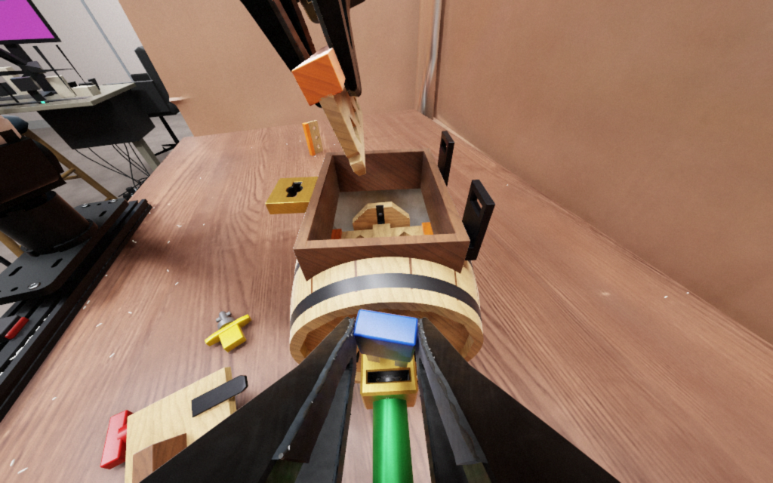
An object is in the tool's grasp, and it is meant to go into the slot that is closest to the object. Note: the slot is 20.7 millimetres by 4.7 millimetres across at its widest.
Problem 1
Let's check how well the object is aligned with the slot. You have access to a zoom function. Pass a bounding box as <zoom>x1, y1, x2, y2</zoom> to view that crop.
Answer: <zoom>320, 260, 440, 380</zoom>
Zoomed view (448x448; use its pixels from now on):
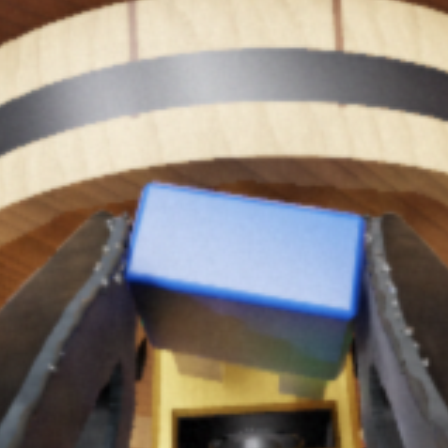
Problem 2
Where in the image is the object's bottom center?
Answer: (253, 377)
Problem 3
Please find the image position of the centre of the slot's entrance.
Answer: (255, 430)
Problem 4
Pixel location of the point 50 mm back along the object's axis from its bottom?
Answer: (245, 248)
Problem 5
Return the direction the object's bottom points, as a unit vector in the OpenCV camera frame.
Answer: [0.02, 0.63, 0.77]
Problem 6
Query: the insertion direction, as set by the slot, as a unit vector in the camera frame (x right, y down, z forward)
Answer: [0.03, 0.73, 0.68]
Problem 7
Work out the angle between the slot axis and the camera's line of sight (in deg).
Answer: 17.3°
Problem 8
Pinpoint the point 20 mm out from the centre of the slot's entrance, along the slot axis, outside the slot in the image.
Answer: (251, 372)
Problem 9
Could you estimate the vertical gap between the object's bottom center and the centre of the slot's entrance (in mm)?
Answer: 2 mm
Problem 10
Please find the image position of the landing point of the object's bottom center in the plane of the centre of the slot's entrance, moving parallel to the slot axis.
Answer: (253, 381)
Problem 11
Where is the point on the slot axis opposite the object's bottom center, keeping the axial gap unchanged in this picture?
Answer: (255, 426)
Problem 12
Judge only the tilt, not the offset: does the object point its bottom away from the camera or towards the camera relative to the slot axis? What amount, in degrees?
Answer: away, 7.5°
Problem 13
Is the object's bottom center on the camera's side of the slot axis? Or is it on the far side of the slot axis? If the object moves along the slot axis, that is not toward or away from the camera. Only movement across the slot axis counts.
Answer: far side
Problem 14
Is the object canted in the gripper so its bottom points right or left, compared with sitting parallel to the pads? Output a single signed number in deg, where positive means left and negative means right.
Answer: 0.2
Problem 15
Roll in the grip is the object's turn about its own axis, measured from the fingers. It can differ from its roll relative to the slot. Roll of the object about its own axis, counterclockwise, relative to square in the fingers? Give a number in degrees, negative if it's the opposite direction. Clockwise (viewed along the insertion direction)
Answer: -9.3
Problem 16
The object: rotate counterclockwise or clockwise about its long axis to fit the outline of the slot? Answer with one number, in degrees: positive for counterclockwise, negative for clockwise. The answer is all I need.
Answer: 12.4
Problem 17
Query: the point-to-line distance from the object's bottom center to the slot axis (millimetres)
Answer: 6 mm
